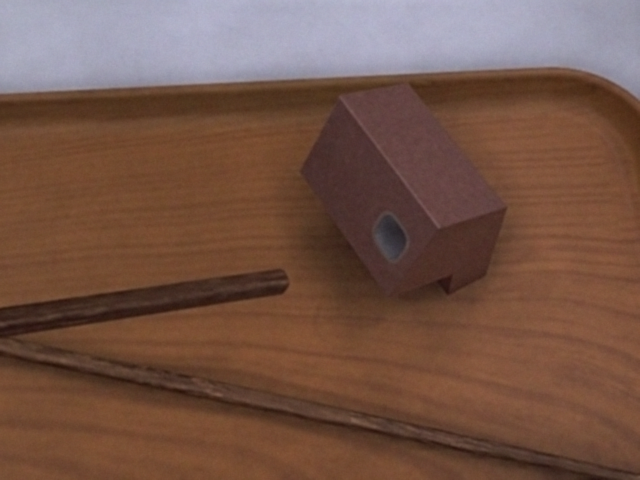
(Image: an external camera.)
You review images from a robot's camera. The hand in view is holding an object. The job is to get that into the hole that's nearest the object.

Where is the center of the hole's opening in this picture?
[390, 237]

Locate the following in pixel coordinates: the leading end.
[283, 281]

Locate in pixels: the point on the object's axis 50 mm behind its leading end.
[100, 308]

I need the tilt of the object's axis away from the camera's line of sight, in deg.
58.0°

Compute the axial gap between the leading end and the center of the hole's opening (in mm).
35 mm

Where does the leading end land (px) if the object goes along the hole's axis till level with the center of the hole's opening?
[381, 249]

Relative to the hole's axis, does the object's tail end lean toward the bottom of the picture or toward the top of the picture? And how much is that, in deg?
Up, 8.0°

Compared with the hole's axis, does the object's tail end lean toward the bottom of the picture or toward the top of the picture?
Up

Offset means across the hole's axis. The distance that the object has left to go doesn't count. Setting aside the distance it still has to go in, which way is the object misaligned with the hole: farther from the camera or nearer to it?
Farther

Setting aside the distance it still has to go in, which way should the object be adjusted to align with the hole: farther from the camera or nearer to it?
Nearer

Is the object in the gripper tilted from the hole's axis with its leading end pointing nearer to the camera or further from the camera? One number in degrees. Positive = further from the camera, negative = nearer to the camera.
-1.3
